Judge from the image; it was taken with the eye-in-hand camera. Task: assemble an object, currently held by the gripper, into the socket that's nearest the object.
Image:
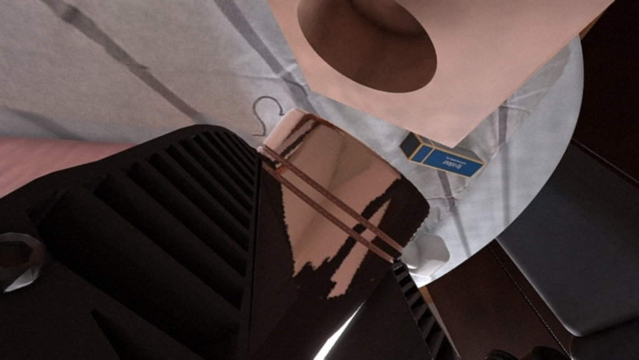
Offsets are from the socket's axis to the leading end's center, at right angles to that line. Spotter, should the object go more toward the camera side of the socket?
No

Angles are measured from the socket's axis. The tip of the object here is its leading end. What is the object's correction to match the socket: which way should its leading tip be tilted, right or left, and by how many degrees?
Left, 9 degrees

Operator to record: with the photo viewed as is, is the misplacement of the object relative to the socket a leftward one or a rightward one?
Rightward

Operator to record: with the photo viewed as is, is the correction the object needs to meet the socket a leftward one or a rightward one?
Leftward

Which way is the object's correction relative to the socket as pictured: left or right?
Left
